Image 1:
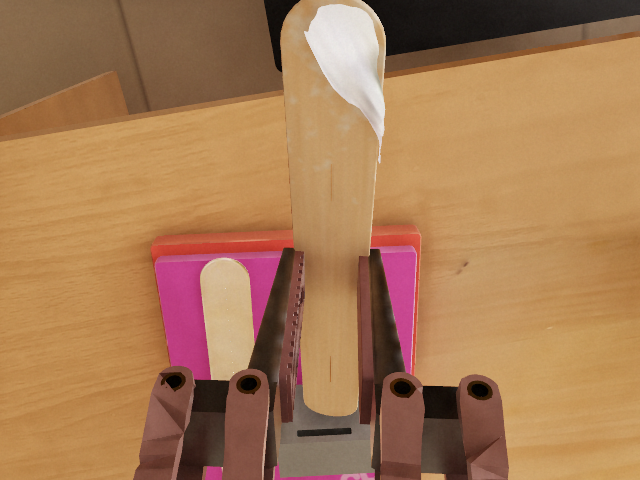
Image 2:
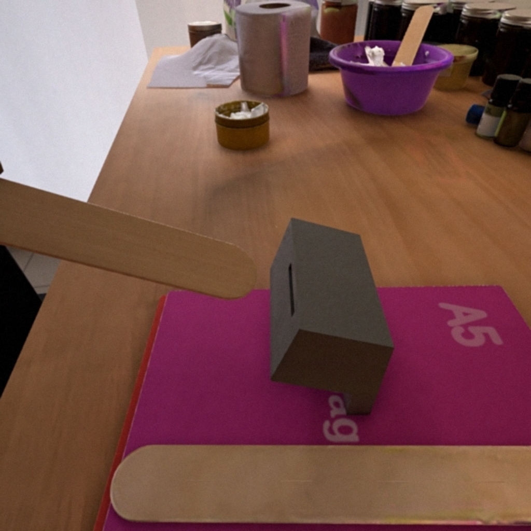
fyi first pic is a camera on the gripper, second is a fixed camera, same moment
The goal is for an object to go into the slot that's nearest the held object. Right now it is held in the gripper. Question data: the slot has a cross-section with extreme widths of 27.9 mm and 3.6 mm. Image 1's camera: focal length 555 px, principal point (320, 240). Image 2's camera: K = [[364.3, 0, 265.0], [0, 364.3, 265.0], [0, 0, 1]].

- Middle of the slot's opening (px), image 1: (324, 432)
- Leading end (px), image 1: (330, 414)
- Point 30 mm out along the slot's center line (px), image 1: (324, 399)
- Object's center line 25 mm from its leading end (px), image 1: (330, 389)
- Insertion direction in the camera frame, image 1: [0.01, 0.75, 0.67]
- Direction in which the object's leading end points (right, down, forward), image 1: [0.00, 0.69, 0.72]
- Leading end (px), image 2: (256, 278)
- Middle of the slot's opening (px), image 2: (291, 288)
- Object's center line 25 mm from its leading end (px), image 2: (195, 261)
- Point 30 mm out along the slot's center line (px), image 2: (216, 272)
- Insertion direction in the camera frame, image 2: [0.96, 0.21, 0.19]
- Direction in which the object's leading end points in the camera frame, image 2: [0.93, 0.27, 0.24]
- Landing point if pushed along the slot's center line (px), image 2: (289, 285)
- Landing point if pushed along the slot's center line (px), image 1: (330, 429)

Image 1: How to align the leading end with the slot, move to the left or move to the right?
Left

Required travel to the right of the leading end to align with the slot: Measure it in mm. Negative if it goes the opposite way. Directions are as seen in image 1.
-3.0

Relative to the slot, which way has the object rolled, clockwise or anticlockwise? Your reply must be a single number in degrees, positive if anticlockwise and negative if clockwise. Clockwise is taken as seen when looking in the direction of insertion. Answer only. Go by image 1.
-12

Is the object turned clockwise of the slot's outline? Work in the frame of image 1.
Yes.

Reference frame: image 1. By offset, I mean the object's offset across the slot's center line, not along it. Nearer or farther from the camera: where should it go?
nearer

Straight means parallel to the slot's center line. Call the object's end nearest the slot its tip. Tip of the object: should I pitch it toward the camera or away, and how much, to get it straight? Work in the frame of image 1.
Toward, 4°

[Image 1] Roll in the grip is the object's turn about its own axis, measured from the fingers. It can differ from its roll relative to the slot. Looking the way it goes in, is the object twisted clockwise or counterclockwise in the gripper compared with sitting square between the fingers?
It's twisted clockwise in the gripper.

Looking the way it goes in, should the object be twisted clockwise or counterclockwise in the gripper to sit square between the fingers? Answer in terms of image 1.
It should be twisted counterclockwise in the gripper.

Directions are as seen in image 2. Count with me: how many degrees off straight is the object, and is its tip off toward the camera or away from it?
3 degrees, away from the camera.

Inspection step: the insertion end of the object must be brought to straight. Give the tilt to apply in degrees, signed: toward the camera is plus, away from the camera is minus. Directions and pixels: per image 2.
3°
